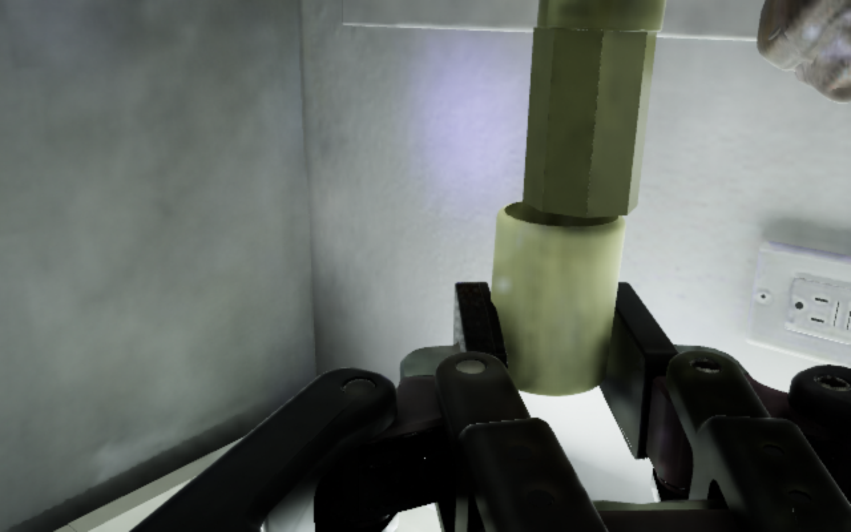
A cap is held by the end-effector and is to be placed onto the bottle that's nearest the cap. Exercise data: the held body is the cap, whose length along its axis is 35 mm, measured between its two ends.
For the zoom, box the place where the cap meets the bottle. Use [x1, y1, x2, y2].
[340, 120, 650, 430]
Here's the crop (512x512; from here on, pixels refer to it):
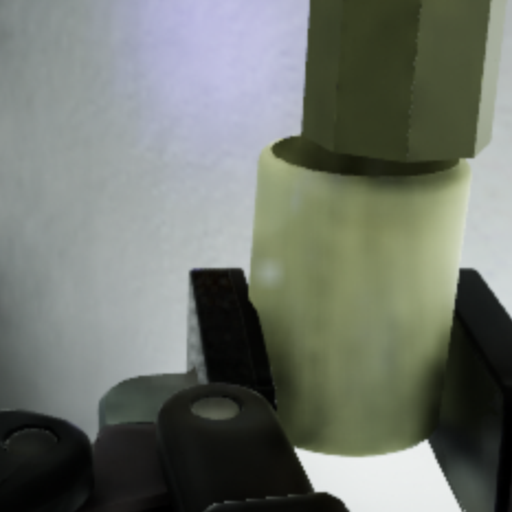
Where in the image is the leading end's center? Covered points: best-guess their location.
(364,152)
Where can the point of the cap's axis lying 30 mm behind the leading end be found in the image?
(347,384)
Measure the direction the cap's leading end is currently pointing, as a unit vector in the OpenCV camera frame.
[0.02, -0.95, -0.31]
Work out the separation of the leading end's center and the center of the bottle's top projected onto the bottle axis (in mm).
3.6 mm
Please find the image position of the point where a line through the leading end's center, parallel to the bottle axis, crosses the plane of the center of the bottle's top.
(366,122)
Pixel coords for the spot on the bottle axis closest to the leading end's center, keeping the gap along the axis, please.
(392,169)
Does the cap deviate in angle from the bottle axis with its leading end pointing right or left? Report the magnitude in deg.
left, 0.3 degrees
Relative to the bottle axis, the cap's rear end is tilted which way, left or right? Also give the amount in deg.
right, 0.3 degrees
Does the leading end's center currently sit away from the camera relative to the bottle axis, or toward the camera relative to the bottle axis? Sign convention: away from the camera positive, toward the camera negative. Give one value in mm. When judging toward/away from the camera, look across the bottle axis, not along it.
7.2
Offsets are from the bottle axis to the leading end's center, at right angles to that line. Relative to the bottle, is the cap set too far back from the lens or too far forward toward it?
Too far back from the lens, 7.2 mm.
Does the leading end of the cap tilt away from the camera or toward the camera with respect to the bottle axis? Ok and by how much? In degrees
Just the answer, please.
away, 0.2 degrees
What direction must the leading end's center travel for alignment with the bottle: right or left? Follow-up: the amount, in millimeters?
right, 3.3 mm
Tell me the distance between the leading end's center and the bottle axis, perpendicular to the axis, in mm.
7.9 mm
